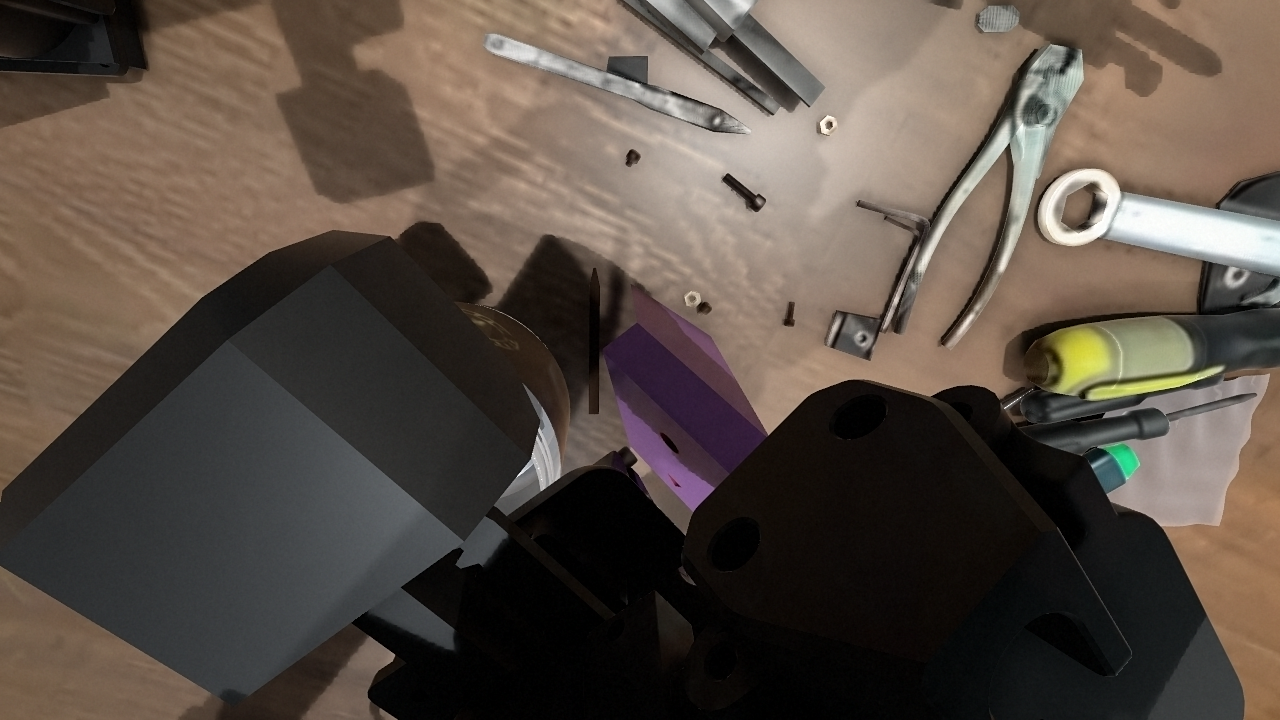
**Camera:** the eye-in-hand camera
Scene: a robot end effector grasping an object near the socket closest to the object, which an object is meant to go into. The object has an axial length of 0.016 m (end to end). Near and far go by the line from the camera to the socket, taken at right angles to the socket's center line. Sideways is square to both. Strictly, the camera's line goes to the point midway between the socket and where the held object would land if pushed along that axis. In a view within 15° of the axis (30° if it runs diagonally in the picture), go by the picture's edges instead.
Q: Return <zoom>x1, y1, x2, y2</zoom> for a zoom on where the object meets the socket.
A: <zoom>580, 370, 690, 480</zoom>
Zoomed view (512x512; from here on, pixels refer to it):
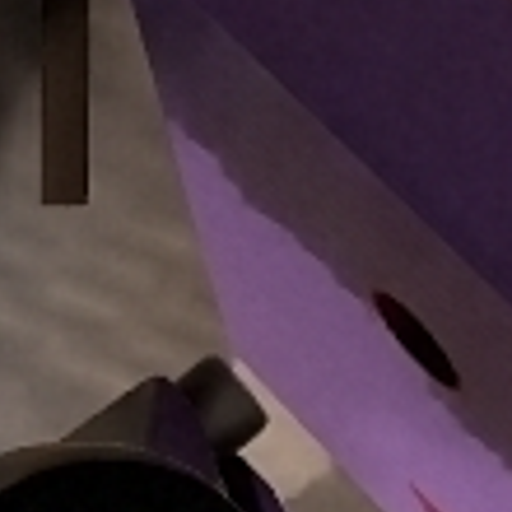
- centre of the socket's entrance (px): [416, 340]
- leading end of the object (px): [243, 385]
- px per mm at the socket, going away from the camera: 3.2
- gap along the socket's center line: 12 mm
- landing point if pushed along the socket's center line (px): [371, 274]

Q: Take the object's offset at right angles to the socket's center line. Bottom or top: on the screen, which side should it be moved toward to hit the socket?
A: bottom

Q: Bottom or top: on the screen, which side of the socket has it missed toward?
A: top

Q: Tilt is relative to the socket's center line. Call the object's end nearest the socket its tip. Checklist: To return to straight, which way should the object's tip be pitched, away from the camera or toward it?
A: The tip should be pitched 12.4° away from the camera.

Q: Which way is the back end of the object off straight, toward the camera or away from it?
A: Away from the camera, by 12.4°.

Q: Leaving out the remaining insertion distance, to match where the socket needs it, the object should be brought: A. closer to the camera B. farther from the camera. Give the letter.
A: B
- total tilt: 12.4°
